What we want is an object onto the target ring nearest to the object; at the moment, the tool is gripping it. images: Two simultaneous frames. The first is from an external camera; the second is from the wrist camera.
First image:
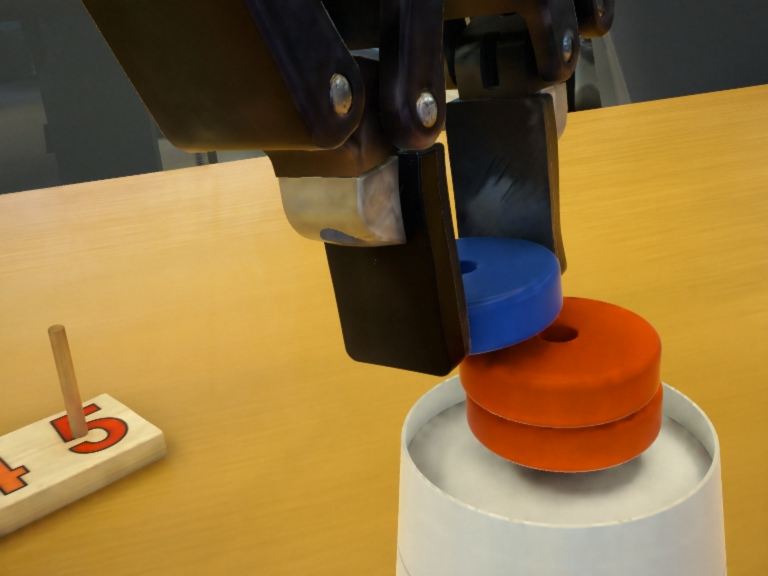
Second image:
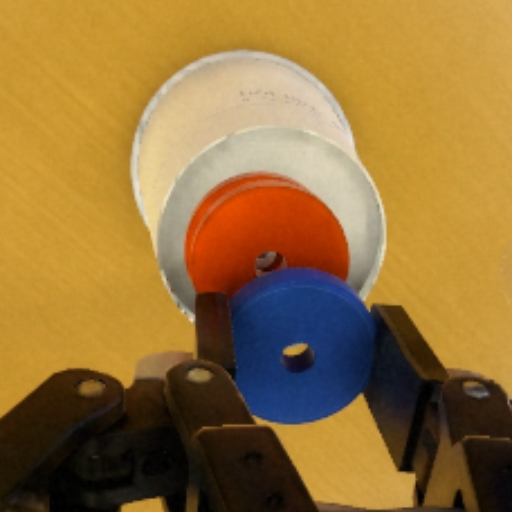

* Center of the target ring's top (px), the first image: [557, 332]
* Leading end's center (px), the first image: [463, 315]
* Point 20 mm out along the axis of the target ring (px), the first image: [557, 231]
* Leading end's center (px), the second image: [292, 338]
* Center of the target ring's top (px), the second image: [270, 267]
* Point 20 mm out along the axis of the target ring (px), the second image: [280, 295]
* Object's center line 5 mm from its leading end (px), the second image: [295, 348]
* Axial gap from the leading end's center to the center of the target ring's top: 3 mm
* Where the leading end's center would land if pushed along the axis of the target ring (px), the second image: [290, 333]
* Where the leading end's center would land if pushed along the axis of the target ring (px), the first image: [464, 330]
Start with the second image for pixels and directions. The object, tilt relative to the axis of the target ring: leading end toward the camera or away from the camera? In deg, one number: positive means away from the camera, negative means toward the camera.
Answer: -5
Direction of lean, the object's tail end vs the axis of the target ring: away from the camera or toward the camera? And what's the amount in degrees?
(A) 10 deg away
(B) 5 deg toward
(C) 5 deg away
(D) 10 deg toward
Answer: C
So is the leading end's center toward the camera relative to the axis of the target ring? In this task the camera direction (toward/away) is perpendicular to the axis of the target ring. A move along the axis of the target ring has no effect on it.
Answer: No
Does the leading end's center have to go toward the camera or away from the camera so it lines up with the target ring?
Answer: Toward
